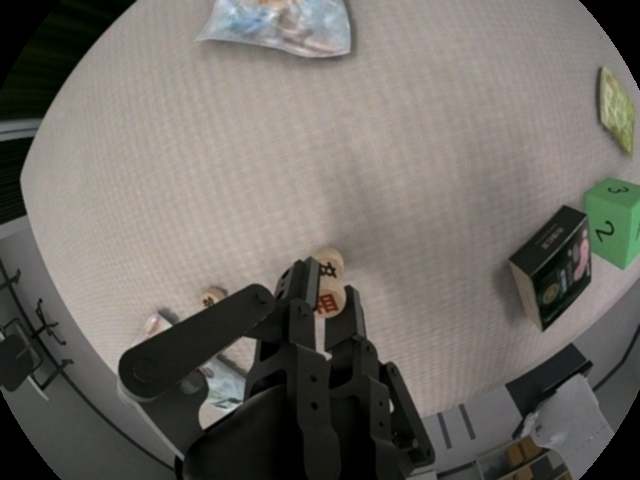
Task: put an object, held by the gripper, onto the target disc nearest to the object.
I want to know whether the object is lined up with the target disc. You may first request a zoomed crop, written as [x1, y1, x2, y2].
[240, 230, 360, 350]
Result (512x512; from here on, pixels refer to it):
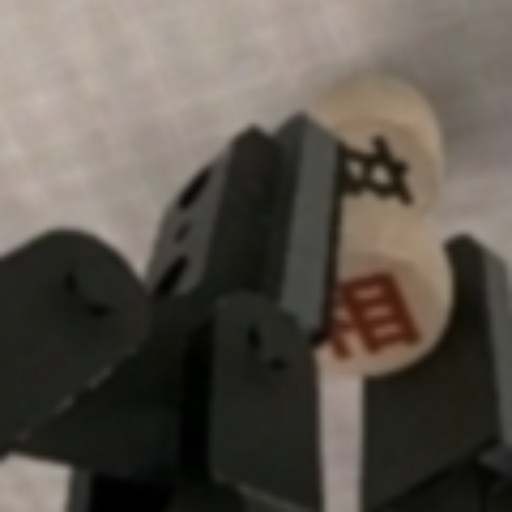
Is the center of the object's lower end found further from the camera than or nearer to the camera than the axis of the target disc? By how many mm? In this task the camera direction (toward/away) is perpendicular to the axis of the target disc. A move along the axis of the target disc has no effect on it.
nearer, 4.4 mm
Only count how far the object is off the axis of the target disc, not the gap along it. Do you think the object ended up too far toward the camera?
Yes
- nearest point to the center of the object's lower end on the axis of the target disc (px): [358, 288]
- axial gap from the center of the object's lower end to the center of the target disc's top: 31.6 mm
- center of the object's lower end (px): [356, 260]
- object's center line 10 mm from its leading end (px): [353, 313]
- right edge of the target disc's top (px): [440, 186]
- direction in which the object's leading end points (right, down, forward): [0.05, -0.49, 0.87]
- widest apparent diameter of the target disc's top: 144 px
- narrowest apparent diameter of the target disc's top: 127 px
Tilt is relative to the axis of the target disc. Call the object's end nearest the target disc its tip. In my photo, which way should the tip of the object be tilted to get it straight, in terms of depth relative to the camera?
Away from the camera
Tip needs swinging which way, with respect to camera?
Away from the camera.
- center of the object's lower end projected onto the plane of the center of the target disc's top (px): [366, 156]
